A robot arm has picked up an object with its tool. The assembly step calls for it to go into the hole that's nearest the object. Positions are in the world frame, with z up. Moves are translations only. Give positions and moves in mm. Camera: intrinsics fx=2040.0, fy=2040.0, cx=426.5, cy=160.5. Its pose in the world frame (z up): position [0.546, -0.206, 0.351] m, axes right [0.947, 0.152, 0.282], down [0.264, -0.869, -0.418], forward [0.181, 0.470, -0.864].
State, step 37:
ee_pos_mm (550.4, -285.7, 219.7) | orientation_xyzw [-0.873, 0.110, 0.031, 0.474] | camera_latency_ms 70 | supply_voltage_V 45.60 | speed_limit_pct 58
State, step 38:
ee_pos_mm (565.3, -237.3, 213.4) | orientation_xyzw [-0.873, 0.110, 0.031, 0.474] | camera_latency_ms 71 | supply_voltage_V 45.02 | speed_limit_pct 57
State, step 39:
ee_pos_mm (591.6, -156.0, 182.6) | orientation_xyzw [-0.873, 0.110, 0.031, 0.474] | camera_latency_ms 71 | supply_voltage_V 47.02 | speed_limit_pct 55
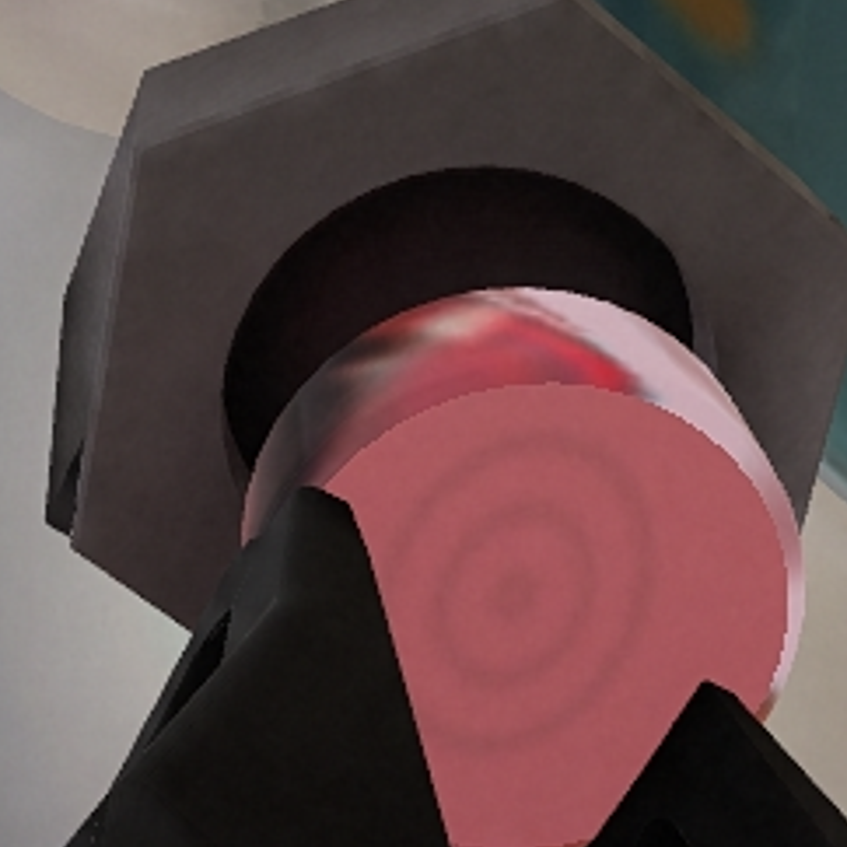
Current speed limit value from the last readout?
55%

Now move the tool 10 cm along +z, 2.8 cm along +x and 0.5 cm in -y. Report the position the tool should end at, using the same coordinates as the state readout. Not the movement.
(619.6, -161.0, 282.6)

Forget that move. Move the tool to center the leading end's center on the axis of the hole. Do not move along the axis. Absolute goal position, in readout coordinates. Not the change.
(588.5, -151.8, 186.5)
